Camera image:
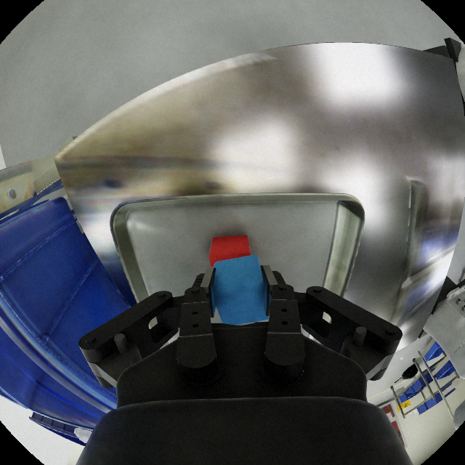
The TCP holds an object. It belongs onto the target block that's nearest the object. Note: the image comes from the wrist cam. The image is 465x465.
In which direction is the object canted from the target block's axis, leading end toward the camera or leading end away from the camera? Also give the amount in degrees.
away, 1 degree

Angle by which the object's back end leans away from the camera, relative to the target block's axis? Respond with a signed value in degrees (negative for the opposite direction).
-1

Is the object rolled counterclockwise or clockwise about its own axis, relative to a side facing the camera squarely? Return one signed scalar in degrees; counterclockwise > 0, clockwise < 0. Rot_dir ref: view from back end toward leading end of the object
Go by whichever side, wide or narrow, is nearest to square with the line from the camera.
+10

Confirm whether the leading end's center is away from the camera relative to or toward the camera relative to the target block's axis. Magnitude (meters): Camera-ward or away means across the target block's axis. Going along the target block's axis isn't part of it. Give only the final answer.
toward, 0.0085 m

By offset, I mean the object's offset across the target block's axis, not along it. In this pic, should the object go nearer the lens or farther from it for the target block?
Farther

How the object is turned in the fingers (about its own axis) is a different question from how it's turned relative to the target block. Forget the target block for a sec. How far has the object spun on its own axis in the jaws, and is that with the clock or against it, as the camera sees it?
10 degrees against the clock

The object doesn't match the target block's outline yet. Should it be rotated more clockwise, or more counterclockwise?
It should be rotated more clockwise.

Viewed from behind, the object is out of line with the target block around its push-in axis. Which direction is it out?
Counterclockwise
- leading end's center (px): (240, 276)
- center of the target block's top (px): (231, 273)
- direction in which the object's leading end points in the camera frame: [0.01, -0.41, 0.91]
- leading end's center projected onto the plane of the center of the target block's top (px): (239, 265)
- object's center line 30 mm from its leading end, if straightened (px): (241, 302)
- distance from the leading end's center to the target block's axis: 0.0113 m
